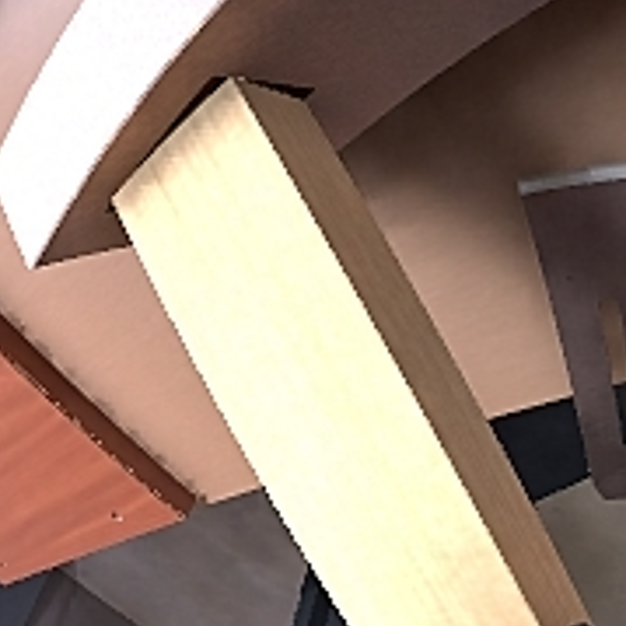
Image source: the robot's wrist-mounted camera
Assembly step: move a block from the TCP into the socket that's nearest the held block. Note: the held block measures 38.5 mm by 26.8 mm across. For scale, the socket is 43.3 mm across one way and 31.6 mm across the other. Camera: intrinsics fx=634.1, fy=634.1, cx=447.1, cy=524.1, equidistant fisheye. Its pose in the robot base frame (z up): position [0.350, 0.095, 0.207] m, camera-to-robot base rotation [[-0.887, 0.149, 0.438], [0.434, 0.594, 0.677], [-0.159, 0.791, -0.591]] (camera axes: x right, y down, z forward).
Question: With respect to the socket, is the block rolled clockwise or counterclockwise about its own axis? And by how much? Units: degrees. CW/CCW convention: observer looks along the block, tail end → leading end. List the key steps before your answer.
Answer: Across its leading end, its midline runs from (152, 199) to (270, 87)
Matched to the socket, that would run from (161, 198) to (261, 85)
So it's rolled about 9° clockwise
=> Clockwise, 9°
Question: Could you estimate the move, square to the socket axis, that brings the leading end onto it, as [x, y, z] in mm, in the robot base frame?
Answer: [1.3, 1.1, -1.4]
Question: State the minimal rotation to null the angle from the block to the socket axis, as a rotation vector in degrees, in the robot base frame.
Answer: [-1, 0, -1]
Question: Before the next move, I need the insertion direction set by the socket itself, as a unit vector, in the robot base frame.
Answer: [0.20, -0.86, -0.47]
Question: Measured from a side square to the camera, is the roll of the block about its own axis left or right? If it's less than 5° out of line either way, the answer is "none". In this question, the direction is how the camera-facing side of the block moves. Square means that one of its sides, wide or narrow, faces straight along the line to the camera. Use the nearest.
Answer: Left
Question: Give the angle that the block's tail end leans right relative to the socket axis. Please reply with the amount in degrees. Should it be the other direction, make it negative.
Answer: 0
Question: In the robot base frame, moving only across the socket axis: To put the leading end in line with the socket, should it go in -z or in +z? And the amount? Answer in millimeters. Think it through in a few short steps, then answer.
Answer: Move right ≈ -0.2 mm, along [-0.83, 0.11, -0.55]
Move away from the camera ≈ 2.2 mm, along [0.53, 0.49, -0.69]
z: -0.2 × -0.55 + 2.2 × -0.69 = -1.4 mm
=> -z, 1.4 mm
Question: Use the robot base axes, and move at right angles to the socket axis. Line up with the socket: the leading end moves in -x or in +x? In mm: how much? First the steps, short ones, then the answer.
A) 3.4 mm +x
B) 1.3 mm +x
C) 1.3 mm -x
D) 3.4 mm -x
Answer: Move right ≈ -0.2 mm, along [-0.83, 0.11, -0.55]
Move away from the camera ≈ 2.2 mm, along [0.53, 0.49, -0.69]
x: -0.2 × -0.83 + 2.2 × 0.53 = 1.3 mm
=> B
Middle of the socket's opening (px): (206, 147)
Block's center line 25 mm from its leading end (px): (255, 234)
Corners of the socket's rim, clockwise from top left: (212, 75), (316, 89), (204, 199), (104, 212)
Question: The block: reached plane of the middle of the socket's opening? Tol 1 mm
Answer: Yes
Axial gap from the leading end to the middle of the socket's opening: 0.6 mm
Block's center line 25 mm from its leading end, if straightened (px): (256, 235)
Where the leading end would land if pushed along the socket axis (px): (205, 142)
